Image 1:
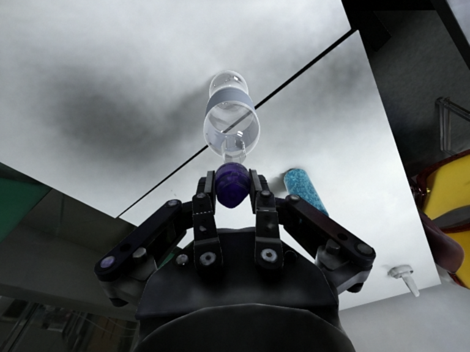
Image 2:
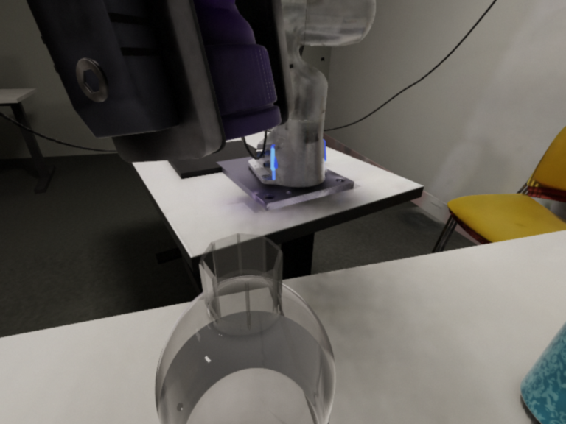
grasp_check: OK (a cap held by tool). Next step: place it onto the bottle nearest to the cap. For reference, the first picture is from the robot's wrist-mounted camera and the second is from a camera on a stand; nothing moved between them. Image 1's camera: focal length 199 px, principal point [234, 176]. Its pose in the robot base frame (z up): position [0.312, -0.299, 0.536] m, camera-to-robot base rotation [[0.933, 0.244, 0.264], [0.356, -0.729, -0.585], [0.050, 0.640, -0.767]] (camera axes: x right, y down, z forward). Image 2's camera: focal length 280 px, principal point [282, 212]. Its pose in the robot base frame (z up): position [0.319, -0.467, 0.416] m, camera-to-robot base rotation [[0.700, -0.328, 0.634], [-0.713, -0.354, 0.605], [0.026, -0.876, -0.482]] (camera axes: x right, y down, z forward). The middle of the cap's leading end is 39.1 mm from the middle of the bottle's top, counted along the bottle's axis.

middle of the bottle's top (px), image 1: [233, 156]
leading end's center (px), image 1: [232, 178]
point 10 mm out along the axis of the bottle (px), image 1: [234, 162]
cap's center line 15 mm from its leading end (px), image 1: [232, 187]
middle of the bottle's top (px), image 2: [241, 255]
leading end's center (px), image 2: [217, 133]
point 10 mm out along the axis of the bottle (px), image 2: [239, 229]
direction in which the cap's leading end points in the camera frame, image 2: [0.16, 0.90, 0.41]
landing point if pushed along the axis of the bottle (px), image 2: [228, 258]
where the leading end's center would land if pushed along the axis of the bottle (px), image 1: [230, 154]
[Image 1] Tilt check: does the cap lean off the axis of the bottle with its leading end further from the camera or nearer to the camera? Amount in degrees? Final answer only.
11° further
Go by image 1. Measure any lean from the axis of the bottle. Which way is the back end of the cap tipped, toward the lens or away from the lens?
Toward the lens
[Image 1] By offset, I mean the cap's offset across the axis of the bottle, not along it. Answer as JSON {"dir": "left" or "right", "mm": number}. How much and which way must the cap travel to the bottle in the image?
{"dir": "right", "mm": 2.9}
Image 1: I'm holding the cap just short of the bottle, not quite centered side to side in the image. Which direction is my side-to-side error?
Leftward.
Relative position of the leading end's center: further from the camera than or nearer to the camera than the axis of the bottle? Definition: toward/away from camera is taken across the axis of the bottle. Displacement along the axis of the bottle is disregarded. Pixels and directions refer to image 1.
nearer
